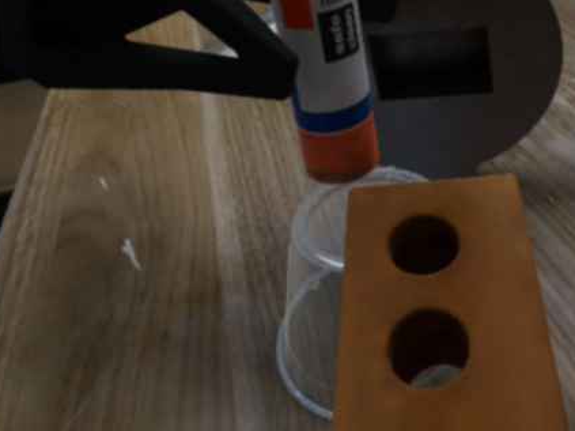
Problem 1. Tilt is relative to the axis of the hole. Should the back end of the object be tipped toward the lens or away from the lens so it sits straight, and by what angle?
Toward the lens, 13.6°
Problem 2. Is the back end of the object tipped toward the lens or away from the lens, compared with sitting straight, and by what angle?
Away from the lens, 13.6°
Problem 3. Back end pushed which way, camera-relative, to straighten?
Toward the camera.
